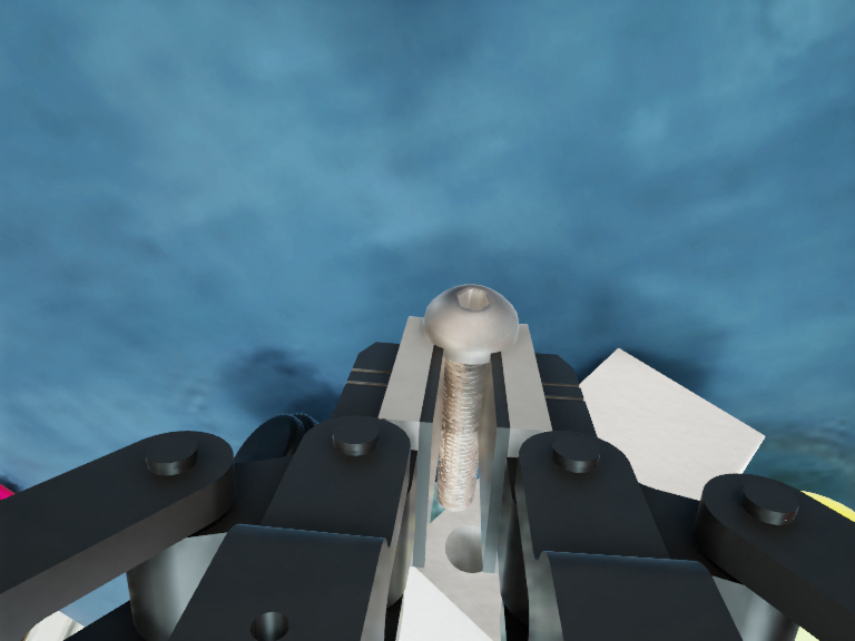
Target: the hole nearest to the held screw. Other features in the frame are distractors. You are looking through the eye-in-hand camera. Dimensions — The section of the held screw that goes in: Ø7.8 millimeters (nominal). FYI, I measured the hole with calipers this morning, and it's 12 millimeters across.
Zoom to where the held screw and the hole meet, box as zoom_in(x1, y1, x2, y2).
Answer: zoom_in(300, 350, 570, 620)
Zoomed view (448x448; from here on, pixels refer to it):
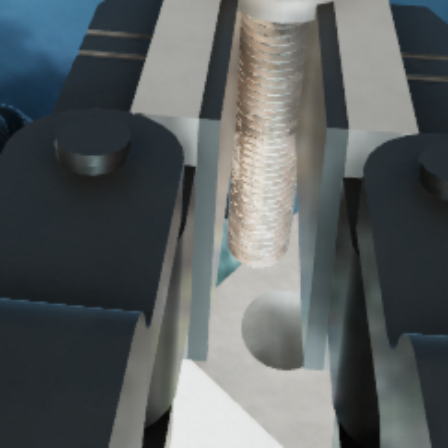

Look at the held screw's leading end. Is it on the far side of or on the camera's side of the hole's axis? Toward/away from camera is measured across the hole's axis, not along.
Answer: camera's side

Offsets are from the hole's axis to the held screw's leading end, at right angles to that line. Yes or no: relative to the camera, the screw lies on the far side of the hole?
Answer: No

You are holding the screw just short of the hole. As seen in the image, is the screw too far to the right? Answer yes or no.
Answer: No

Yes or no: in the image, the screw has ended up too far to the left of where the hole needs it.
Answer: Yes
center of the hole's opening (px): [283, 329]
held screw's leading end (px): [257, 244]
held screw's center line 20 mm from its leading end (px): [266, 146]
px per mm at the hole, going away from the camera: 6.6
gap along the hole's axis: 23.8 mm
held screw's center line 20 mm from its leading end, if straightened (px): [268, 147]
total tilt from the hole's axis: 0.6°
